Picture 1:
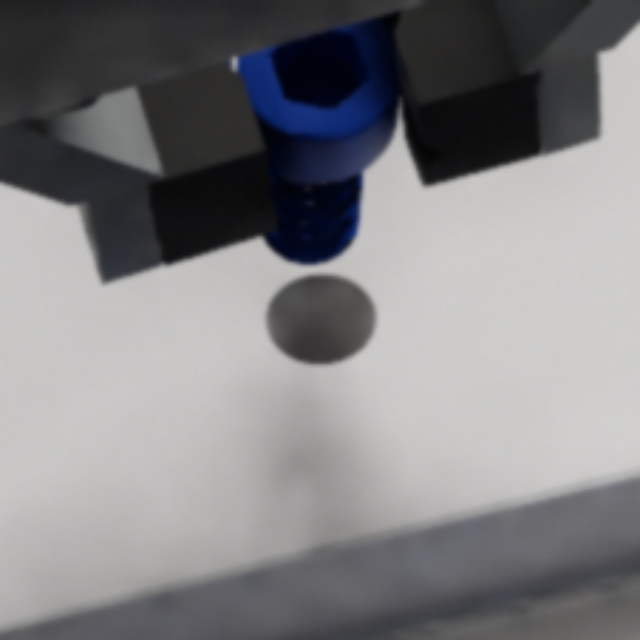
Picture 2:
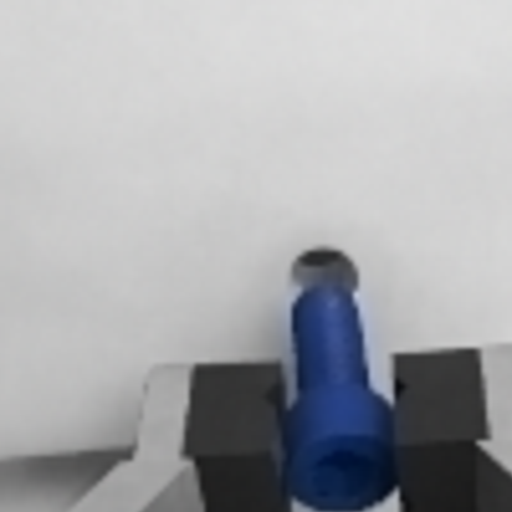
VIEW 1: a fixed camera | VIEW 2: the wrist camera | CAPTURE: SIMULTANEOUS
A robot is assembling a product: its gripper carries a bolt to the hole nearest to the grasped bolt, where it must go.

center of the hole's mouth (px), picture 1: (320, 318)
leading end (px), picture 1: (309, 221)
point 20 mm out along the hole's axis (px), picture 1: (314, 172)
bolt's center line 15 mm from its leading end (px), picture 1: (314, 140)
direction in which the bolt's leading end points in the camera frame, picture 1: [-0.05, 0.37, 0.93]
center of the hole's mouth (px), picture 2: (322, 281)
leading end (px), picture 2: (325, 310)
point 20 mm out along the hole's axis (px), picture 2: (332, 356)
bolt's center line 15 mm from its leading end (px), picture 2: (334, 394)
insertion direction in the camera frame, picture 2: [-0.09, -0.48, 0.87]
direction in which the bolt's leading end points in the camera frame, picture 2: [-0.10, -0.65, 0.75]
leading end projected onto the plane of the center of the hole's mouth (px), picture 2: (319, 270)
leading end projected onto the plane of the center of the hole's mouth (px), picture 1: (312, 304)
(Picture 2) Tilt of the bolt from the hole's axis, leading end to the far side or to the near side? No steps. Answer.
near side
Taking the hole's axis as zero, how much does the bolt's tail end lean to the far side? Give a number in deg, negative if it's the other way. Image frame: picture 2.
12
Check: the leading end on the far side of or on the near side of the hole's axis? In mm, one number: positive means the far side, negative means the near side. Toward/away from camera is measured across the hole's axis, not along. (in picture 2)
-2
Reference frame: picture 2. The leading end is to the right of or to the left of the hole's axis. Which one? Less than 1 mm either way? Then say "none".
none
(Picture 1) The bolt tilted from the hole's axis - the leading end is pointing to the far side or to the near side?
far side
